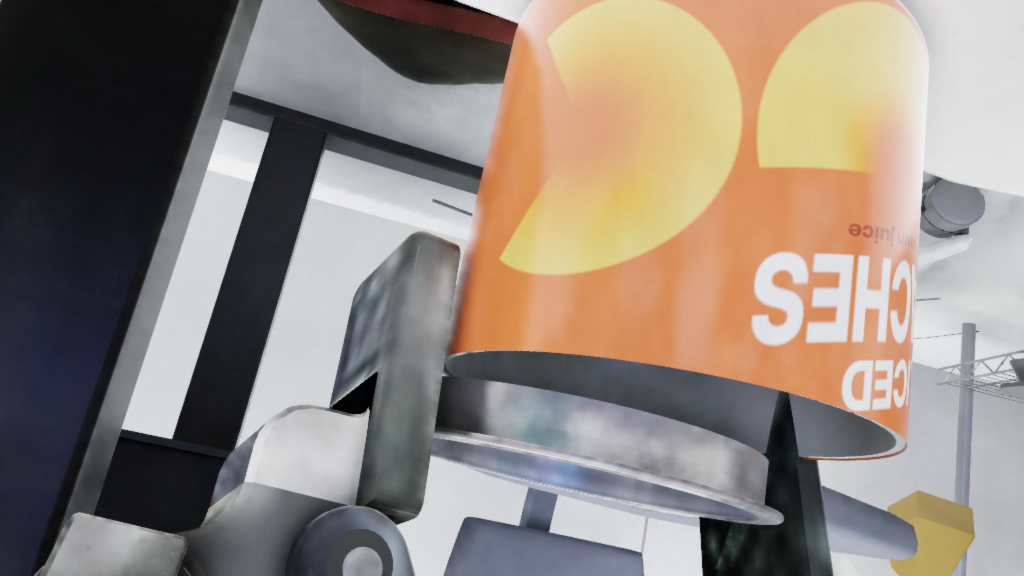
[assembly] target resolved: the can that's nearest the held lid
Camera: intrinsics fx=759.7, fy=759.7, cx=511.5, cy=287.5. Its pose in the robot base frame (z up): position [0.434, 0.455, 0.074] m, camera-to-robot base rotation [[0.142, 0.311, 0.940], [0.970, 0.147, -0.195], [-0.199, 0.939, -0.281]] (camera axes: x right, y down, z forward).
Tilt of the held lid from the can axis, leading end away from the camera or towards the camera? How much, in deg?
1 degree away
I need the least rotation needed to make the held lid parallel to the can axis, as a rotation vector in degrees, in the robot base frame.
[-1, 1, 0]
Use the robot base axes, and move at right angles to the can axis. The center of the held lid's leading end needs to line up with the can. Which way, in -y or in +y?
+y
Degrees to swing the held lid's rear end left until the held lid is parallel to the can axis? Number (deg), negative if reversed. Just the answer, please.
-1
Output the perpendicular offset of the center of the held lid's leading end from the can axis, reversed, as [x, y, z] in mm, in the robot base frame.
[-12.7, 12.5, 0.0]
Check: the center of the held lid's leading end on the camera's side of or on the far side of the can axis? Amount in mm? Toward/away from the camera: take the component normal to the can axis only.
13.2 mm to the far side
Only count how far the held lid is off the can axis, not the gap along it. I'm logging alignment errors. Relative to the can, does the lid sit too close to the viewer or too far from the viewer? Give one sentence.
It sits too far from the viewer.
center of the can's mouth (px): (656, 409)
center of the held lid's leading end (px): (572, 427)
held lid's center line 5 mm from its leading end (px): (566, 458)
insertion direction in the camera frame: [0.20, -0.94, 0.28]
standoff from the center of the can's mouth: 3.2 mm
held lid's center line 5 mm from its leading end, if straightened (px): (567, 458)
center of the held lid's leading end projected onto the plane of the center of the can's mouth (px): (576, 408)
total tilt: 1 degree
